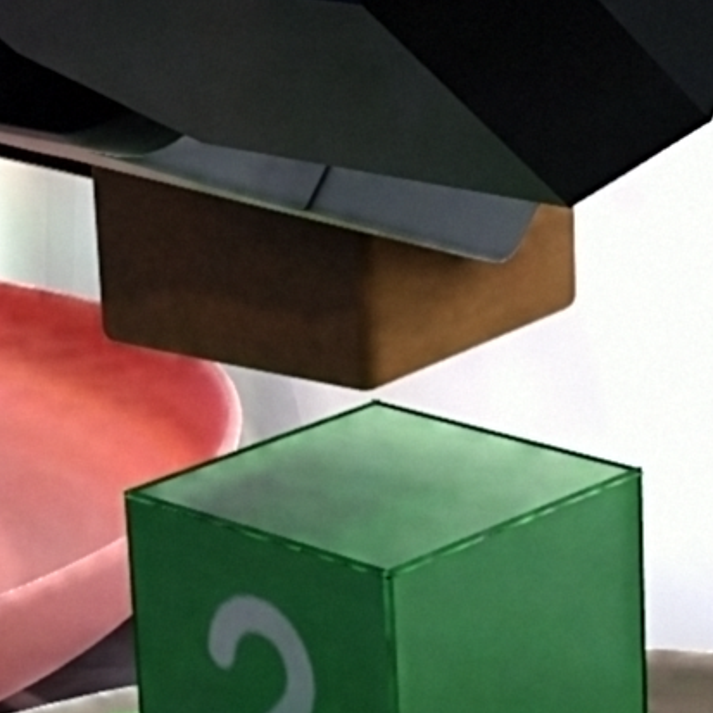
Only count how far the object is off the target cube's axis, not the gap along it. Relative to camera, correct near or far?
Near

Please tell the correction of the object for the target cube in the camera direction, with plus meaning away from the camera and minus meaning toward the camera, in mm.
-8.5 mm

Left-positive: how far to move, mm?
-2.8 mm

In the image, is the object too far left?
Yes
